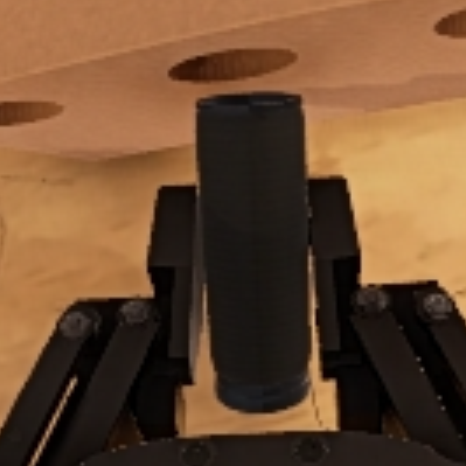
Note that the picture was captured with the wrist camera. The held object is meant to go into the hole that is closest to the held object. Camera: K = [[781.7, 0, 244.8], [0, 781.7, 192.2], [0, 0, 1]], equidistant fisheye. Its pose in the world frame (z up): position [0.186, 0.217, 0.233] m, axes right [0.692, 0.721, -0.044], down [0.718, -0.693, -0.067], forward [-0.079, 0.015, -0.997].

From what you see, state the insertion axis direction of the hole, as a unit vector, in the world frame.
[-0.81, 0.59, 0.00]

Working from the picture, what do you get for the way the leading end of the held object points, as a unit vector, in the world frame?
[-0.71, 0.63, 0.31]

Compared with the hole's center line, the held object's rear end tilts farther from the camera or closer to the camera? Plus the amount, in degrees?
18 degrees farther

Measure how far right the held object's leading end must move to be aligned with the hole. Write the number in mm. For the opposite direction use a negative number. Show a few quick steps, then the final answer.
Leading end at [248, 98], hole at [232, 66]
Gap along the axis ≈ 5.8 mm
Pushed straight in, it lands at [244, 67]
Its miss has a component of 11.5 px right
Scale that way ≈ 5.55 px/mm
Offset = 11.5 / 5.55 = 2.1 mm
Final answer: -2.1
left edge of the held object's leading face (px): [194, 101]
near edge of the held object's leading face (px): [248, 106]
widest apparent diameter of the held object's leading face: 108 px
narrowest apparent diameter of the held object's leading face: 14 px
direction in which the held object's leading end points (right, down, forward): [-0.05, -0.97, -0.24]
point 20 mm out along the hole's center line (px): [247, 176]
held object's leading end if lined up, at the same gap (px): [236, 97]
